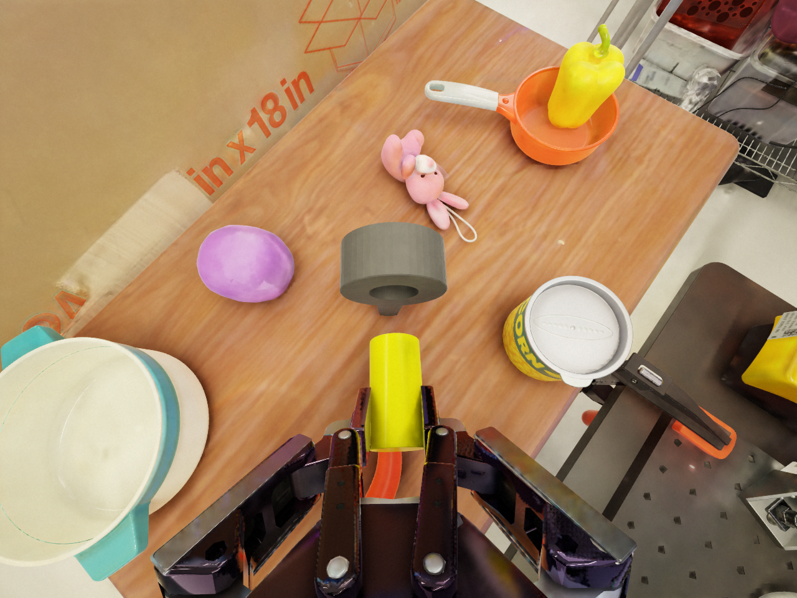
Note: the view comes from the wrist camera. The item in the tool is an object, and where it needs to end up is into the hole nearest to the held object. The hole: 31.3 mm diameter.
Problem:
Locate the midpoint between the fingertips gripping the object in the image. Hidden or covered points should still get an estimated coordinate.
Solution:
(396,402)
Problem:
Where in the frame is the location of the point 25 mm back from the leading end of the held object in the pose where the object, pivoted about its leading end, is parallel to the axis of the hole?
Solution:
(395,384)
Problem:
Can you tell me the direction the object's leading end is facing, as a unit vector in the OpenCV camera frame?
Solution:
[-0.04, -0.88, 0.48]
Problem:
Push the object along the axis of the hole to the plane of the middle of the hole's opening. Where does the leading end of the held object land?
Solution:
(393,293)
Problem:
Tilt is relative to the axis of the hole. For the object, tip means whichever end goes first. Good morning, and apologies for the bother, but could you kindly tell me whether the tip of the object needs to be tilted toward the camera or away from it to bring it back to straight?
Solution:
Toward
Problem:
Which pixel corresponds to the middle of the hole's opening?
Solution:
(393,292)
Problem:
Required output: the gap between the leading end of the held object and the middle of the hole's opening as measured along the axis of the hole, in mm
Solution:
30.5
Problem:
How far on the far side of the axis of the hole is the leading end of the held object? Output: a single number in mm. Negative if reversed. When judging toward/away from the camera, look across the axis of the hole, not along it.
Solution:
1.9
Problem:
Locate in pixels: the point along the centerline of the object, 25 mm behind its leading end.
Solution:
(395,383)
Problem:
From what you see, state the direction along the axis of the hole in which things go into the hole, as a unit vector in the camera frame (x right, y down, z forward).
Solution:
[-0.03, -0.96, 0.27]
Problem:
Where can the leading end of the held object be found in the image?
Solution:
(394,342)
